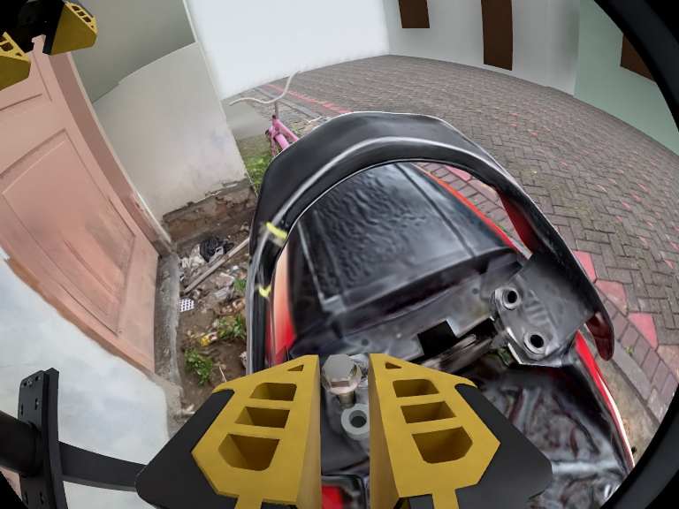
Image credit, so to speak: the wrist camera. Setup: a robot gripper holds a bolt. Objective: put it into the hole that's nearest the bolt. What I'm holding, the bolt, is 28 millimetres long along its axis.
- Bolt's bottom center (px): (347, 402)
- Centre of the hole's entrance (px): (357, 418)
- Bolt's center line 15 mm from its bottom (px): (343, 385)
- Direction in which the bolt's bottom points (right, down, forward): [0.12, 0.81, 0.58]
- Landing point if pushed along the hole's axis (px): (350, 411)
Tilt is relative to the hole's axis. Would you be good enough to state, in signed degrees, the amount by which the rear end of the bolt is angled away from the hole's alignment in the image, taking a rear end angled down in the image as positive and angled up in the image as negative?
-12°
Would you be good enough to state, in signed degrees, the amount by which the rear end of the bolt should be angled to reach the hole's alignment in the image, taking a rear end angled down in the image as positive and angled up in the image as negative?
+12°
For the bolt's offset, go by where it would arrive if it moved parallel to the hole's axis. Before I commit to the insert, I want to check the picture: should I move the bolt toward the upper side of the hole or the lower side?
Move it toward the lower side in the picture.
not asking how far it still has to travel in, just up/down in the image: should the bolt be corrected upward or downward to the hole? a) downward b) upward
a
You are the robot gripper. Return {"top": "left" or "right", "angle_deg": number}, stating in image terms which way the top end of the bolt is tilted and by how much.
{"top": "left", "angle_deg": 2}
